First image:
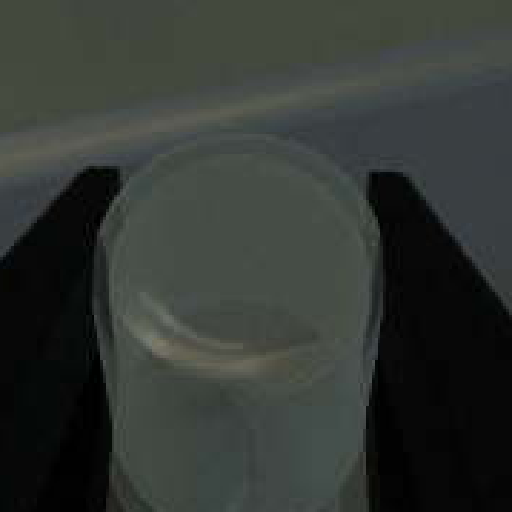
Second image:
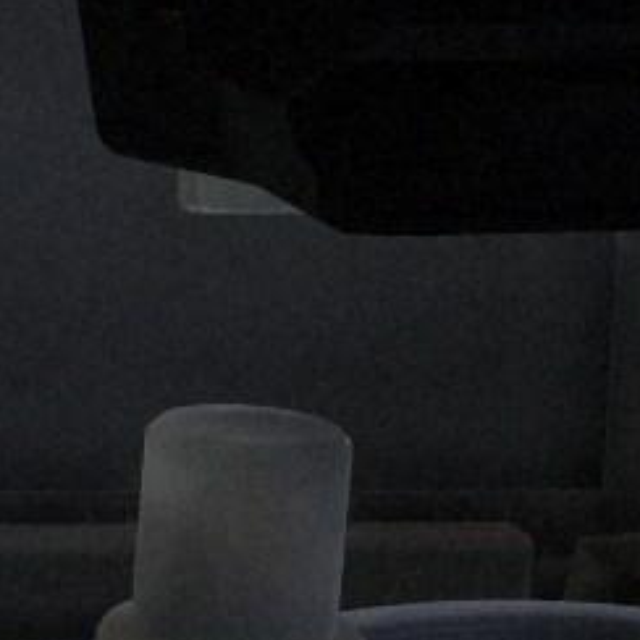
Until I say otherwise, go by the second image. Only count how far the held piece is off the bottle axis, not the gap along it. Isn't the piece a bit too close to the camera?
No
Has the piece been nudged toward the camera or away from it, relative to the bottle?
Away from it
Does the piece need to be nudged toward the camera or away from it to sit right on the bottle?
Toward it
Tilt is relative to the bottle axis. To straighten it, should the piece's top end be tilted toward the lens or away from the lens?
Toward the lens, 10 degrees.
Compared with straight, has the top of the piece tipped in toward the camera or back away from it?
It has tipped 10 degrees back away from the camera.
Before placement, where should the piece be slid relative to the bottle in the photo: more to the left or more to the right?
It should be slid more to the left.
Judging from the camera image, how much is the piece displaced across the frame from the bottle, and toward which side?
5 mm toward the right
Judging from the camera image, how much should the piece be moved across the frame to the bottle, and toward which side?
5 mm toward the left
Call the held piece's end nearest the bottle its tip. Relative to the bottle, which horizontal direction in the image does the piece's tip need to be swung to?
Left
